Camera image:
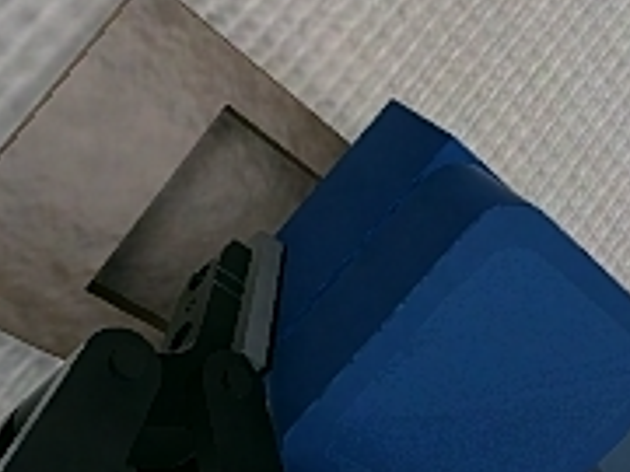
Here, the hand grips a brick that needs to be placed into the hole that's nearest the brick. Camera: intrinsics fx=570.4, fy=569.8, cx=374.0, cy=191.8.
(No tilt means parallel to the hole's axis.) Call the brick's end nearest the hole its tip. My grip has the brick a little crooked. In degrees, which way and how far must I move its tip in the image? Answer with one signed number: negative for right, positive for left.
10°
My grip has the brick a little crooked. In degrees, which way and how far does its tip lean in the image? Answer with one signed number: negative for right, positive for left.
-10°
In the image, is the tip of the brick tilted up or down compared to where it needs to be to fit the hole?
up
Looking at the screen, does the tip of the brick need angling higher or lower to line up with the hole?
Lower
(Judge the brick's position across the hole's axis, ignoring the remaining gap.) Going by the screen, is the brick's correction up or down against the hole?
The correction is down on the screen.
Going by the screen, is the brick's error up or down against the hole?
The error is up on the screen.
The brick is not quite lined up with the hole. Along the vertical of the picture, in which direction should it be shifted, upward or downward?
Downward
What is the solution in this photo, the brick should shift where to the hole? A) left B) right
A
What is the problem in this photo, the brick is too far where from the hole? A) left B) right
B
